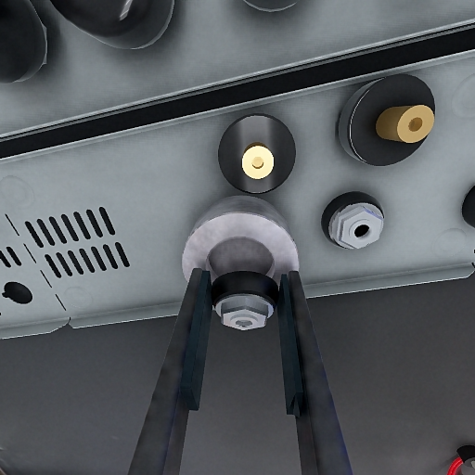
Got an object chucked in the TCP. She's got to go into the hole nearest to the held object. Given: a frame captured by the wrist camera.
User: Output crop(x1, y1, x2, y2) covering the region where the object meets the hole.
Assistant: crop(210, 210, 340, 340)
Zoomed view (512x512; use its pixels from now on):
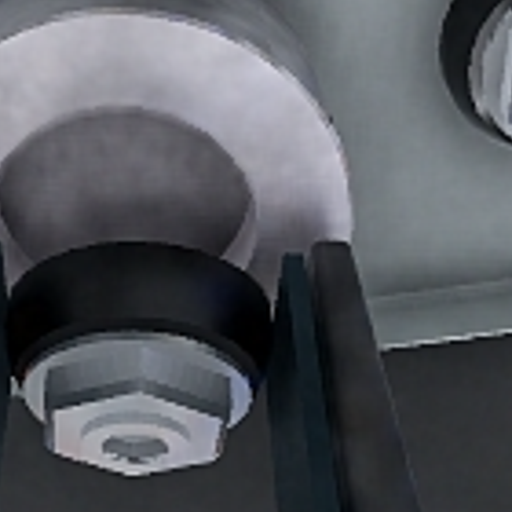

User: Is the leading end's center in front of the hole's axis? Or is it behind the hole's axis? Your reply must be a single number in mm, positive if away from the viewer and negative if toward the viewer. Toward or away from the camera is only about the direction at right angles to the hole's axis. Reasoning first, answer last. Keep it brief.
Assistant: Leading end at (138, 319), hole at (119, 229)
Gap along the axis ≈ 8.7 mm
Pushed straight in, it lands at (139, 273)
Its miss has a component of 43.5 px away from the viewer
Scale that way ≈ 7.1 px/mm
Offset = 43.5 / 7.1 = 6.1 mm
Answer: 6.1

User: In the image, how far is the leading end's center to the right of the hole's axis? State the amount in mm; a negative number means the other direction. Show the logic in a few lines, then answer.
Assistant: Leading end at (138, 319), hole at (119, 229)
Gap along the axis ≈ 8.7 mm
Pushed straight in, it lands at (139, 273)
Its miss has a component of 22.0 px to the right
Scale that way ≈ 8.45 px/mm
Offset = 22.0 / 8.45 = 2.6 mm
Answer: 2.6

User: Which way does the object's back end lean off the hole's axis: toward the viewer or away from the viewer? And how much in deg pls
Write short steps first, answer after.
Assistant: Leading end at (138, 319)
10 mm back along its center line: (136, 402)
If it were straight, that would be at (136, 379)
The difference has a component of 27.4 px away from the viewer
At about 7.52 px/mm, that's 27.4 / 7.52 = 3.6 mm
Its back end leans asin(3.6 / 10) = 21° that way, so its leading end points toward the viewer
Answer: Away, 21°
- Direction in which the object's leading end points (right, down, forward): [0.04, -0.73, 0.68]
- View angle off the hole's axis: 32°
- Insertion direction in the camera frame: [0.04, -0.43, 0.90]
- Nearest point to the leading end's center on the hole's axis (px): (116, 272)
